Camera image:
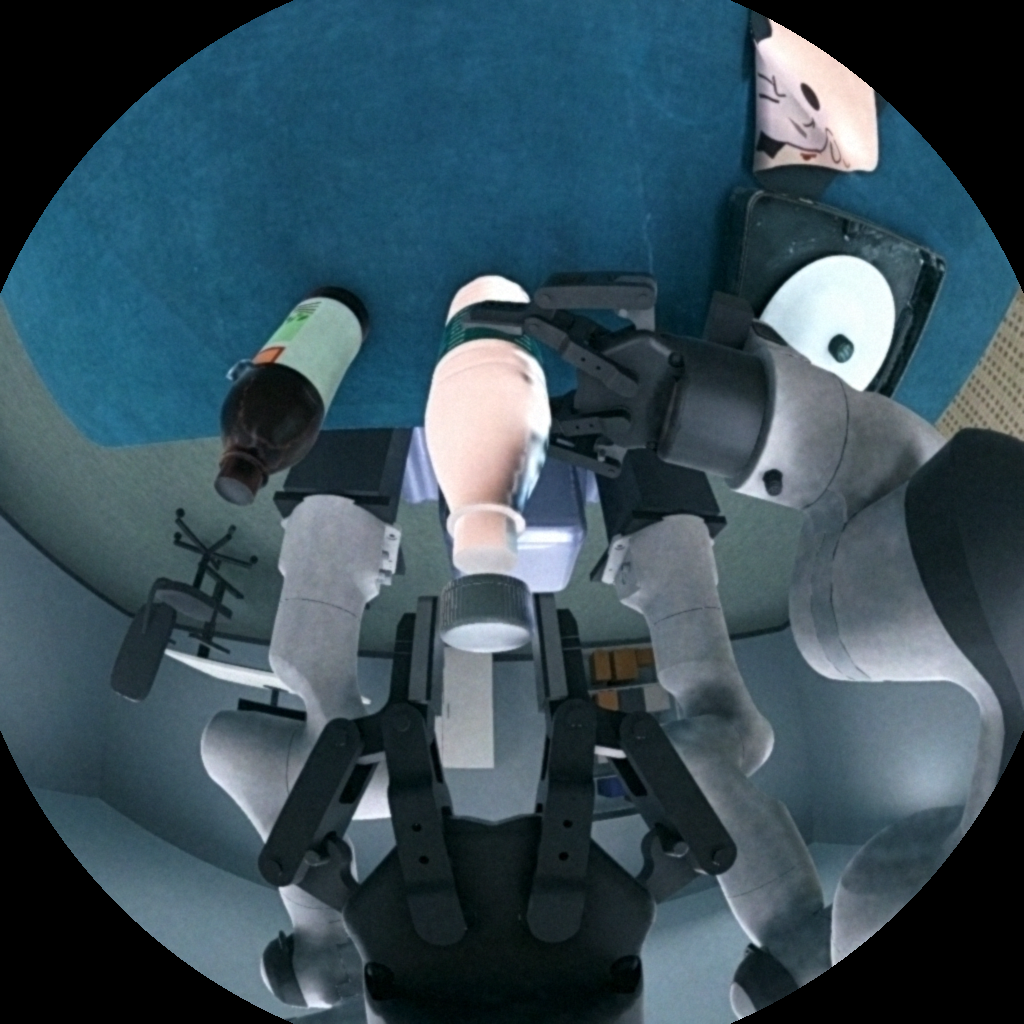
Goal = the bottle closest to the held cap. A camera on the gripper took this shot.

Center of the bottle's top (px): [485, 562]
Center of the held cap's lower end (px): [486, 594]
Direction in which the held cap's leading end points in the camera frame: [-0.05, -0.78, 0.62]
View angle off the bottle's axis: 62°
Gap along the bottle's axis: 15 mm
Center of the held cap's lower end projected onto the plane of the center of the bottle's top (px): [486, 558]
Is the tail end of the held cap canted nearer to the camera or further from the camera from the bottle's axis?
Nearer
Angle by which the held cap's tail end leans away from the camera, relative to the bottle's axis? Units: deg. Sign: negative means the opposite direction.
-3
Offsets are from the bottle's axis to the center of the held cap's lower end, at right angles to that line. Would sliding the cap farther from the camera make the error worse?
No
